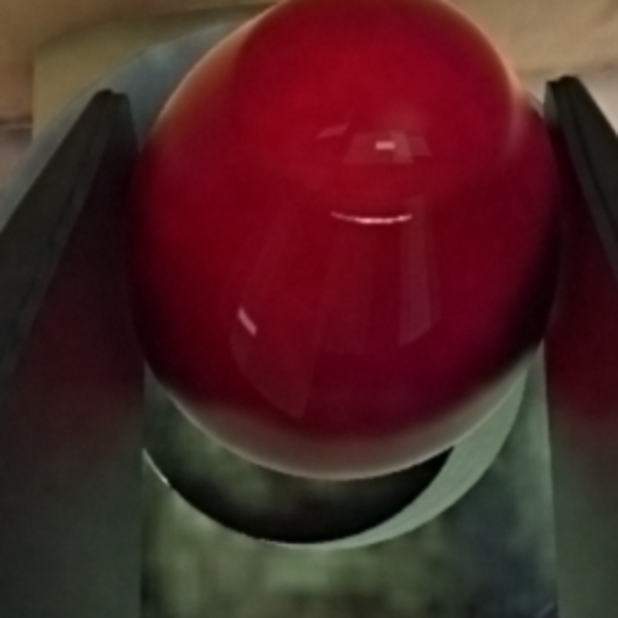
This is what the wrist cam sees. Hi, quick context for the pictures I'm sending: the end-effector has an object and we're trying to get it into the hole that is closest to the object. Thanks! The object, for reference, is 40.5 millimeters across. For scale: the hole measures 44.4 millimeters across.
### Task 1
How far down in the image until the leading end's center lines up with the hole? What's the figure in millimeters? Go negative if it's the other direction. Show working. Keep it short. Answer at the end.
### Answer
Leading end at [334, 282], hole at [322, 333]
Gap along the axis ≈ 4.9 mm
Pushed straight in, it lands at [328, 293]
Its miss has a component of 40.0 px up in the image
Scale that way ≈ 9.41 px/mm
Offset = 40.0 / 9.41 = 4.3 mm
So: 4.3
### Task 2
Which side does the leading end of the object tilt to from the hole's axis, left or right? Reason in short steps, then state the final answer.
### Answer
Leading end at [334, 282]
30 mm back along its center line: [363, 144]
If it were straight, that would be at [385, 183]
The difference has a component of 21.4 px left
At about 13.77 px/mm, that's 21.4 / 13.77 = 1.6 mm
Its tail end leans asin(1.6 / 30) = 3° that way, so its leading end points right
So: right
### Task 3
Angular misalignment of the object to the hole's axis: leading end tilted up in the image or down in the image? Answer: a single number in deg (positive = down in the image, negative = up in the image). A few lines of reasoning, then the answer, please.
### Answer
Leading end at [334, 282]
30 mm back along its center line: [363, 144]
If it were straight, that would be at [385, 183]
The difference has a component of 39.6 px up in the image
At about 13.04 px/mm, that's 39.6 / 13.04 = 3.0 mm
Its tail end leans asin(3.0 / 30) = 6° that way, so its leading end points down in the image
So: 6
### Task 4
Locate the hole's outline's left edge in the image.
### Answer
[107, 326]
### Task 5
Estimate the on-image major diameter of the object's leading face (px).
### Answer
394 px
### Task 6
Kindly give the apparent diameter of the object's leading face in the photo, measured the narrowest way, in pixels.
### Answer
369 px
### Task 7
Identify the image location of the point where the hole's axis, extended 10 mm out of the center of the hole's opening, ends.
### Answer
[334, 313]
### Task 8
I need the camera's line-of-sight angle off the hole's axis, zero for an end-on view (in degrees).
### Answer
12°
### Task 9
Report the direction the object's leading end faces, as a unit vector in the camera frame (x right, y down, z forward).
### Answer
[-0.08, 0.40, 0.91]
